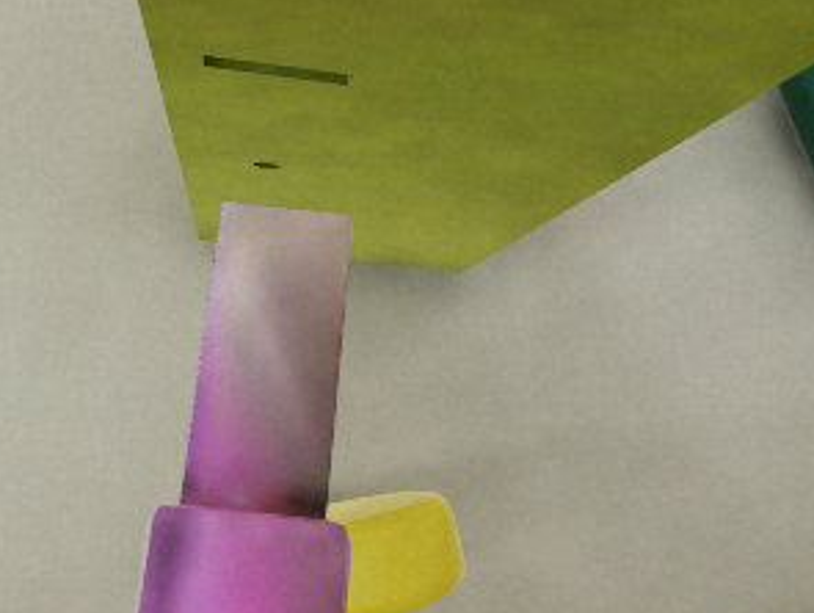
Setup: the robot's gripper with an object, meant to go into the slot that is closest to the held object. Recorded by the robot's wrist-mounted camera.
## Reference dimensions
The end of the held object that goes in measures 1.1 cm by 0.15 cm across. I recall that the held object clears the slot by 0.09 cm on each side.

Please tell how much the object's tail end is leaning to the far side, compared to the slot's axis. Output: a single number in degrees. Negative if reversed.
-21
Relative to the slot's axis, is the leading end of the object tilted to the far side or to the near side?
far side
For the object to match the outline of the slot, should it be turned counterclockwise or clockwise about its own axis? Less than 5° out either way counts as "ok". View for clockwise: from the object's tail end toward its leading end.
ok
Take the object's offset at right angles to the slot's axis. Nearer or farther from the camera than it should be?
nearer
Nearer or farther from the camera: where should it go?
farther
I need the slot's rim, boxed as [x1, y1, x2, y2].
[202, 54, 352, 85]
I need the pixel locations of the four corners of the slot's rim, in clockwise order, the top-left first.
(202, 54), (352, 75), (348, 85), (203, 66)
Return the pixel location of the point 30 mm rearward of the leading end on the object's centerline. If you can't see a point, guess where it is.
(246, 564)
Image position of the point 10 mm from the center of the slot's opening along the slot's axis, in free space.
(263, 185)
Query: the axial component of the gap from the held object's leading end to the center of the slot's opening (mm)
12.5 mm
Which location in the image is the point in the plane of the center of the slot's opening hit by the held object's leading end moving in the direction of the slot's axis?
(305, 64)
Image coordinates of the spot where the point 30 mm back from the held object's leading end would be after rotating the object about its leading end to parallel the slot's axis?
(245, 570)
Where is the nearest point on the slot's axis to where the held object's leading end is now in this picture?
(259, 213)
